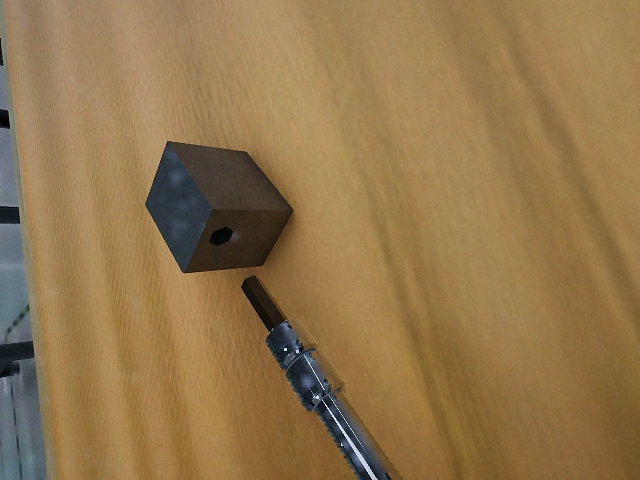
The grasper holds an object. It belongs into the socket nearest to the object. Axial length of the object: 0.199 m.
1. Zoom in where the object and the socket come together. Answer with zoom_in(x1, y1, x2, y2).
zoom_in(120, 220, 290, 390)
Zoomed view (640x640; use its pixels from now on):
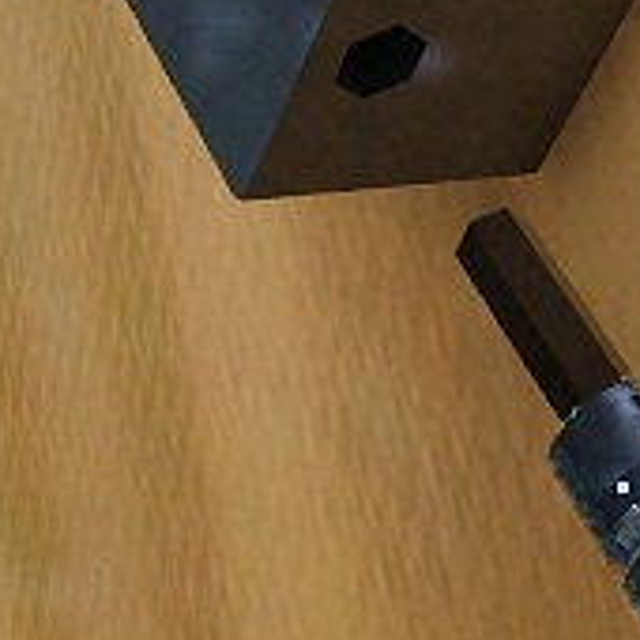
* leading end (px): [487, 230]
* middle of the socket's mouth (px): [381, 62]
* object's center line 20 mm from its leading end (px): [599, 401]
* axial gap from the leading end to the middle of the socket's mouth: 20.0 mm
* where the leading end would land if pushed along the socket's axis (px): [386, 75]
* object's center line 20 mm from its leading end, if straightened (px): [603, 409]

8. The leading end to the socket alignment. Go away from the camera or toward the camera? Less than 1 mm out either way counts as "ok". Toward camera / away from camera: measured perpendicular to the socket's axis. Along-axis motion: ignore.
toward

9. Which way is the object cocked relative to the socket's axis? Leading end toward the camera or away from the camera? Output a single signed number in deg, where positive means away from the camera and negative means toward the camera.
4
